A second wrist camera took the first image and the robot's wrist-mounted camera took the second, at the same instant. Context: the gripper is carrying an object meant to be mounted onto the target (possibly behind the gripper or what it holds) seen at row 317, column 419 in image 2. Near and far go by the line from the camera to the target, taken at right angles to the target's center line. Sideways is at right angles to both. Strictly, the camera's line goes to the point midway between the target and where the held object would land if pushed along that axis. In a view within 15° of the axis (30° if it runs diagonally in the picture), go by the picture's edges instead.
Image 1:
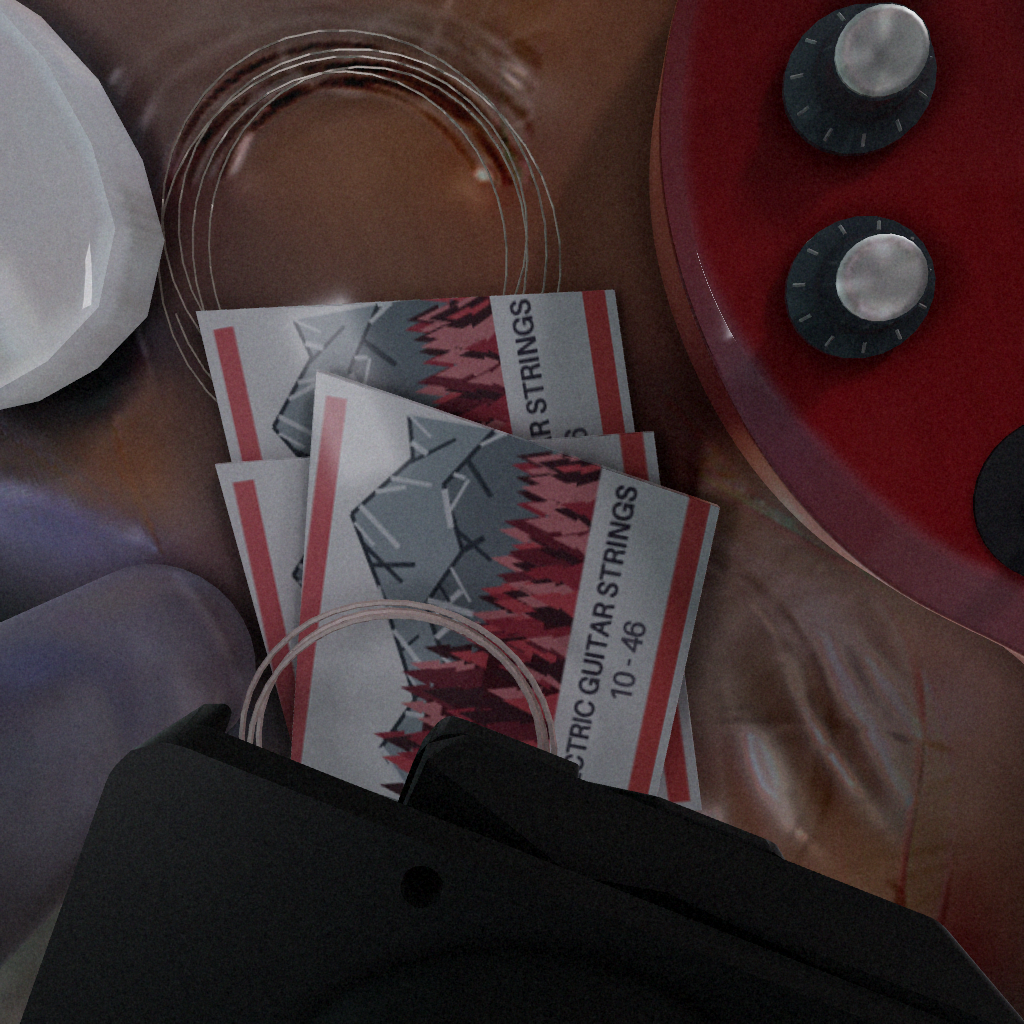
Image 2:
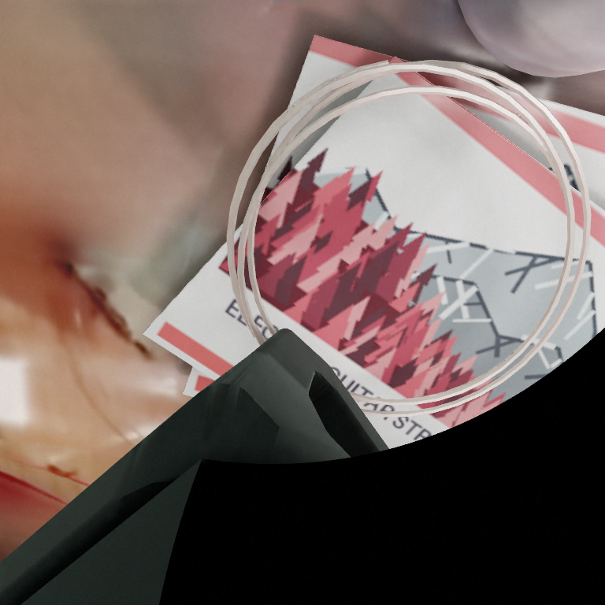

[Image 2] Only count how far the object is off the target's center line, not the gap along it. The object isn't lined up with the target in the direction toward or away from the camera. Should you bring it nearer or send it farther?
Farther
